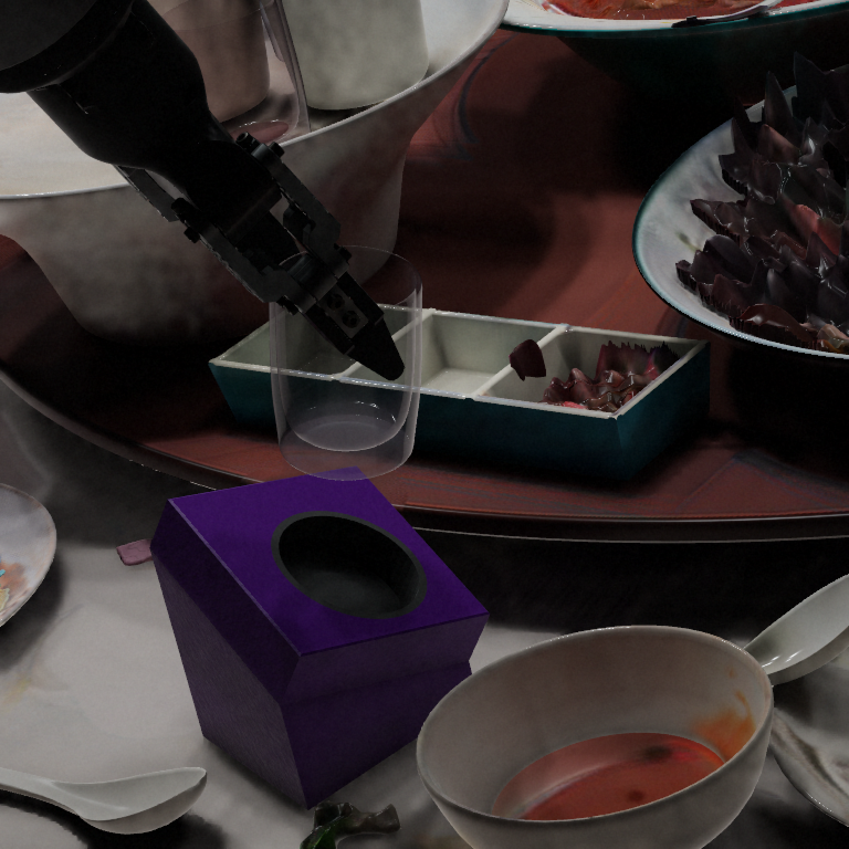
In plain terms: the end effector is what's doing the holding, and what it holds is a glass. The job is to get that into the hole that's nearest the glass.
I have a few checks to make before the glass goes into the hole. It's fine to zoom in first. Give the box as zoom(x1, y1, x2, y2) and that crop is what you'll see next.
zoom(60, 230, 500, 670)
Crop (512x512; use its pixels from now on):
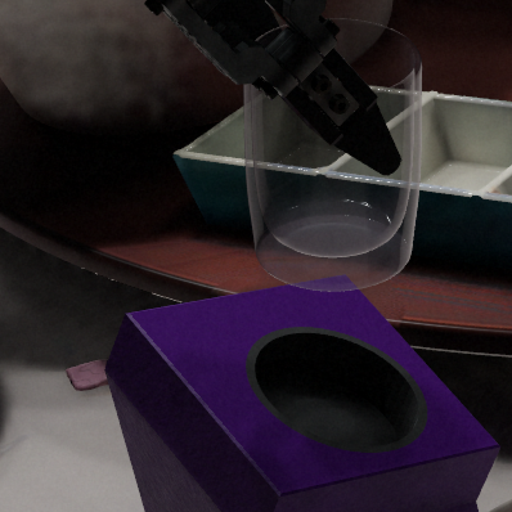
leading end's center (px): (333, 252)
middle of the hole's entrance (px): (337, 388)
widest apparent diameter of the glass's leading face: 156 px
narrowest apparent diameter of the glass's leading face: 79 px
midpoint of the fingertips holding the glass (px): (349, 131)
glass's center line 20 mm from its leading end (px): (333, 197)
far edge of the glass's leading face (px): (350, 214)
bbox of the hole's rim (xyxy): [254, 333, 418, 446]
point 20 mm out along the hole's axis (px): (357, 340)
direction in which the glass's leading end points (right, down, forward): [-0.01, 0.86, 0.50]
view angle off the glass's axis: 59°
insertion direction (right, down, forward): [-0.33, 0.78, 0.54]
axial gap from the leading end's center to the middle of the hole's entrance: 38 mm
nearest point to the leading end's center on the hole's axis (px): (376, 295)
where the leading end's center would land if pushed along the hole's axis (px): (295, 345)
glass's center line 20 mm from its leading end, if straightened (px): (353, 202)

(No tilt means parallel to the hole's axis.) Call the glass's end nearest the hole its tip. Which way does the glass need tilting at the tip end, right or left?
Left

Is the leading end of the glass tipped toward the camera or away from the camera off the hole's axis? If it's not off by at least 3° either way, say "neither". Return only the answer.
neither

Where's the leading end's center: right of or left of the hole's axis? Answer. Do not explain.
left

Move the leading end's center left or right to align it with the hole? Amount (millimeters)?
17 mm right

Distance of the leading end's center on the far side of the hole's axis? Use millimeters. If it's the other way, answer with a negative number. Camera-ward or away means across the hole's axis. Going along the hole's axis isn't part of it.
13

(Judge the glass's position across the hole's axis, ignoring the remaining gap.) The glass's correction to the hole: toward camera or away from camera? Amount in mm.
Toward camera, 13 mm.
